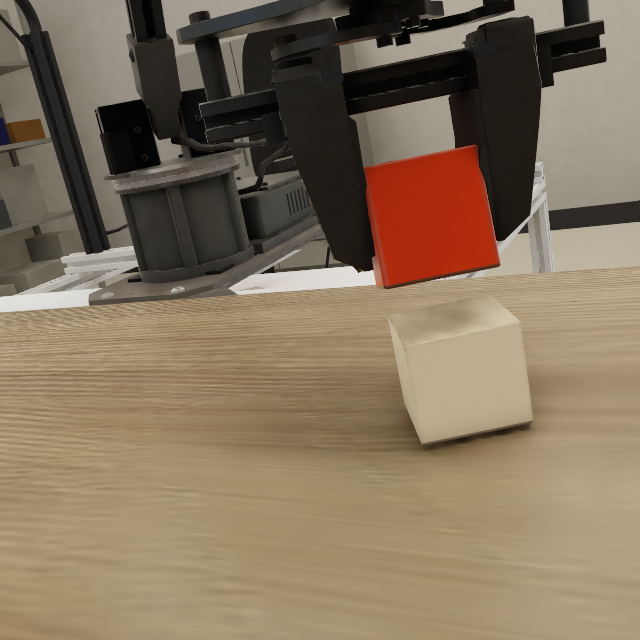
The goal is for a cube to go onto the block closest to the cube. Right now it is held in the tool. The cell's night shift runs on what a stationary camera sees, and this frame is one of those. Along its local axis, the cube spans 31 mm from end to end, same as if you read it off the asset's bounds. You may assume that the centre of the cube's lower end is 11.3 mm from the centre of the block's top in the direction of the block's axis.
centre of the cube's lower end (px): (434, 278)
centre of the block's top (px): (449, 317)
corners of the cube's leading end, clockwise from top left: (376, 289), (478, 269), (502, 266), (384, 290)
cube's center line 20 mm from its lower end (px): (420, 204)
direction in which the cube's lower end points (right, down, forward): [0.20, 0.98, 0.04]
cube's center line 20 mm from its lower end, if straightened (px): (423, 204)
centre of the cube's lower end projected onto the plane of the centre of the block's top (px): (441, 318)
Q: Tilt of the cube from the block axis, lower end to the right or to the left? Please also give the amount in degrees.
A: 2 degrees right
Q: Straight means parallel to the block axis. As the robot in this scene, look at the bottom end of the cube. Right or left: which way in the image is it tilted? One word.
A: right
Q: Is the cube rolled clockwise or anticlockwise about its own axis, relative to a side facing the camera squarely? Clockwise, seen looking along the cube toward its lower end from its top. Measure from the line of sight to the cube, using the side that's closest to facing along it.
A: anticlockwise
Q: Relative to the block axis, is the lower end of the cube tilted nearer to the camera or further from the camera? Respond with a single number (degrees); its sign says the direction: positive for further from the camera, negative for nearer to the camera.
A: -14
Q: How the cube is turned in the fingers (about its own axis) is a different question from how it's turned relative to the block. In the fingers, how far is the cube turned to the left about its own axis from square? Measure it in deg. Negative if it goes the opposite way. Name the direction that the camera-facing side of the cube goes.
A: 0
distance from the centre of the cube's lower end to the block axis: 2.2 mm
